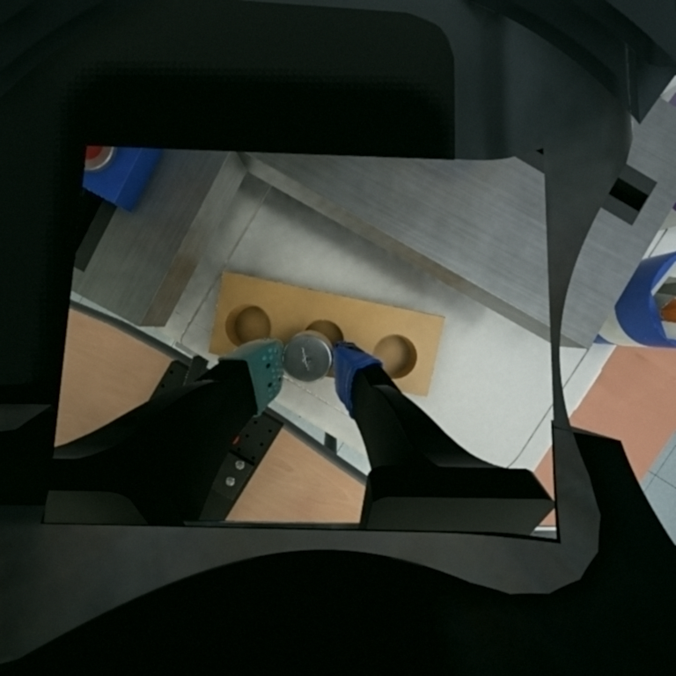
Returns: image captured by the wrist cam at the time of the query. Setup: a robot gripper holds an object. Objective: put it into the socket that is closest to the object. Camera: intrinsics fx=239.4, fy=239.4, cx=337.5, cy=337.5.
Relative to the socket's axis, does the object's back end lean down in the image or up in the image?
down
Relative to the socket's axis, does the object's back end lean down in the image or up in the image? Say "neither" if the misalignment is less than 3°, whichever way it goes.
down
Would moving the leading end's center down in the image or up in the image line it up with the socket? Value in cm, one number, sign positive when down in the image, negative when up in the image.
-0.5
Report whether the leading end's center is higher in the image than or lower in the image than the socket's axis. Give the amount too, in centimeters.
lower, 0.5 cm
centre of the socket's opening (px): (321, 341)
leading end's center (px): (310, 352)
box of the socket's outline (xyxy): [299, 319, 344, 364]
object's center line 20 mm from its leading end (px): (305, 362)
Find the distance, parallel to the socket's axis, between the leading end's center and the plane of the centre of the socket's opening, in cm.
Hard to tell from nearly end-on: probably 0 to 1.3 cm. A look from the side would settle it.
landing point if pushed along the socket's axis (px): (311, 351)
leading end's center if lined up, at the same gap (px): (321, 342)
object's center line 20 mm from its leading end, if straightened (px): (305, 357)
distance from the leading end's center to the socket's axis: 0.8 cm
